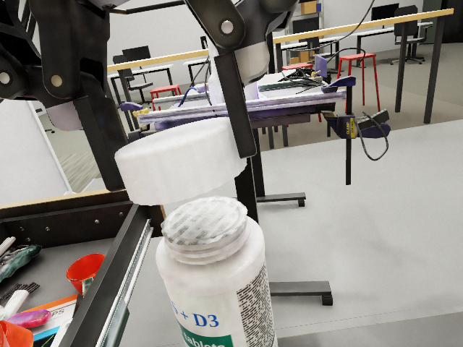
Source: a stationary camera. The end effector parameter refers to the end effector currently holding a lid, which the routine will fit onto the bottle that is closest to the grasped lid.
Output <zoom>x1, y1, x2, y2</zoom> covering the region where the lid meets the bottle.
<zoom>70, 70, 280, 280</zoom>
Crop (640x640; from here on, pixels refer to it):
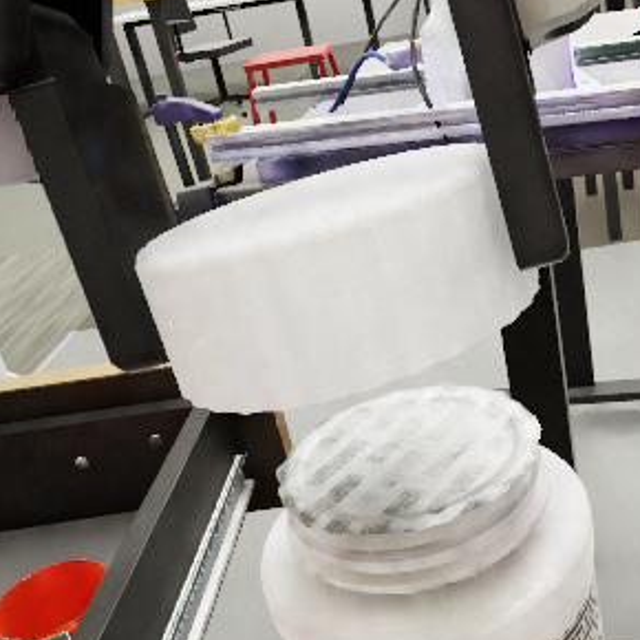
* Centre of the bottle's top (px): (407,446)
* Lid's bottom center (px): (363,325)
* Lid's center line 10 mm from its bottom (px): (341,259)
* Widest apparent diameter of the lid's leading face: 373 px
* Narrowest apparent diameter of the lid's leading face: 107 px
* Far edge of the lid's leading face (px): (356,282)
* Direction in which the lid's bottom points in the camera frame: [0.25, 0.92, 0.31]
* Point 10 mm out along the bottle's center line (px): (394,390)
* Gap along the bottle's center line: 0.022 m
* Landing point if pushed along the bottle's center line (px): (394,454)
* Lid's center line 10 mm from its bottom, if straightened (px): (347,260)
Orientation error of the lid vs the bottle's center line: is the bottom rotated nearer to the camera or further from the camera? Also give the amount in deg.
7° nearer
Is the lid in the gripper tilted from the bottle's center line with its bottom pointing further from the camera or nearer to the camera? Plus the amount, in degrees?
7° nearer
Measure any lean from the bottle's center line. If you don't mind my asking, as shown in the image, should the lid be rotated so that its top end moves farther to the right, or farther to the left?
Its top end should move 5° farther to the right.
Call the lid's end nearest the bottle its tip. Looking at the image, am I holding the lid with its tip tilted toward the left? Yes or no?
No
